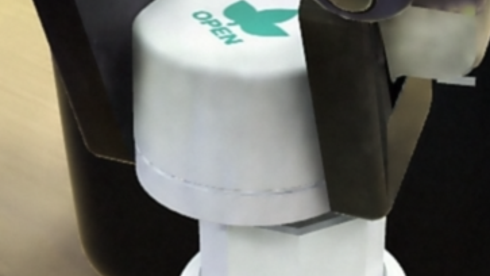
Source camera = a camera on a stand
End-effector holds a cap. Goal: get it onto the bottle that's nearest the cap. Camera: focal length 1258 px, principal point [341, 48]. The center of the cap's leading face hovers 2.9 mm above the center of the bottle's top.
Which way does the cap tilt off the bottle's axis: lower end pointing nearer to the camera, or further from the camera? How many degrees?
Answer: 3.1° nearer

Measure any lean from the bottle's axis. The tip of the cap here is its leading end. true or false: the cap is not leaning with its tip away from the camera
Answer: true

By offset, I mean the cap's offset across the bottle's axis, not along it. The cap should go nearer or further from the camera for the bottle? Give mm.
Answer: Further, 1.1 mm.

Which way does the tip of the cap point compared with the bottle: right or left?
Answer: Left

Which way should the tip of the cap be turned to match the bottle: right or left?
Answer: Right
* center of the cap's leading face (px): [251, 165]
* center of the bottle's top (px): [293, 178]
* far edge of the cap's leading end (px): [252, 111]
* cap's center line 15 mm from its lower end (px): [253, 60]
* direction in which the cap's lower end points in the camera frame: [-0.04, 0.91, 0.42]
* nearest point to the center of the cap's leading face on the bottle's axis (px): [293, 159]
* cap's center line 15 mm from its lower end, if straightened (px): [250, 63]
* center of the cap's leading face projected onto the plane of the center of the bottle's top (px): [252, 183]
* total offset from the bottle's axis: 5.5 mm
